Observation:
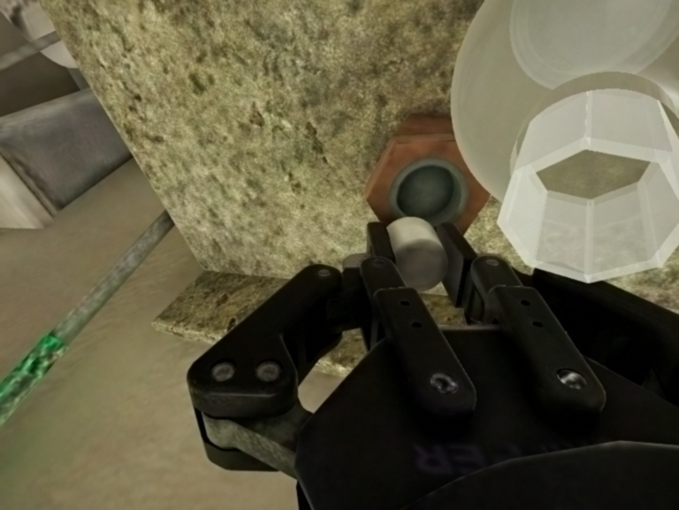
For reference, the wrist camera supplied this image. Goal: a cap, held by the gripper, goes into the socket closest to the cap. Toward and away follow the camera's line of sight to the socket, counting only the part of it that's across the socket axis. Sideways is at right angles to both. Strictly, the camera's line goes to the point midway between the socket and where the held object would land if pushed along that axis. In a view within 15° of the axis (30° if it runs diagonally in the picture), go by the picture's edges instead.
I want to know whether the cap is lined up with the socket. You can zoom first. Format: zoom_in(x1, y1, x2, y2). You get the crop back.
zoom_in(270, 120, 500, 350)
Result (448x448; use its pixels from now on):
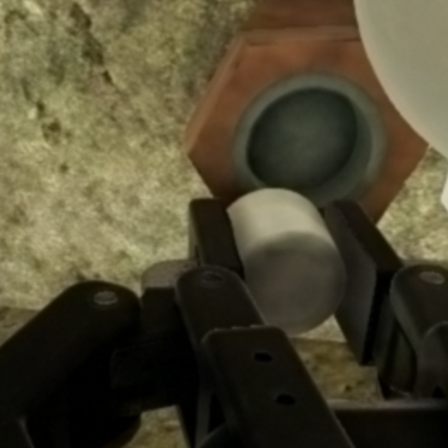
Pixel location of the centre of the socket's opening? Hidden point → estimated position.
(308, 150)
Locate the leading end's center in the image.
(268, 240)
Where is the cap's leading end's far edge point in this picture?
(291, 283)
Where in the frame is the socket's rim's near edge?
(282, 94)
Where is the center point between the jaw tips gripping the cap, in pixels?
(268, 237)
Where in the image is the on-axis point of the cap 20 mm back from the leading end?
(283, 280)
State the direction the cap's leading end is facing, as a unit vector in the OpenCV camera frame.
[0.01, -0.46, 0.89]
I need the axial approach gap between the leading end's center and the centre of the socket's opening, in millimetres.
9 mm
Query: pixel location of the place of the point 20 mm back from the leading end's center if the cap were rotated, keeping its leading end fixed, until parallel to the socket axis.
(281, 275)
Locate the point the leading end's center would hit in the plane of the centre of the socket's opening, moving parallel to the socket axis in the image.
(264, 226)
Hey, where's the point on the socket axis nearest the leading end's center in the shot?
(315, 161)
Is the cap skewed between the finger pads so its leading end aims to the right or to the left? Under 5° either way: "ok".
ok
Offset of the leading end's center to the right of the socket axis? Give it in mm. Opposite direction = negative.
-17
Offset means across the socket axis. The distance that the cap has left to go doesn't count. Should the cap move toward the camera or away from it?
toward
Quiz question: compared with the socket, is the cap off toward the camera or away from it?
Away from it
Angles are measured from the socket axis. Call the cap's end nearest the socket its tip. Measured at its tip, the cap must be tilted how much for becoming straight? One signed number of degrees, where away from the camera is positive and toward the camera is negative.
+4°
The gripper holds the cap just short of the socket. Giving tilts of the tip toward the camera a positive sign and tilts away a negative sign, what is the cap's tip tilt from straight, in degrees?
+4°
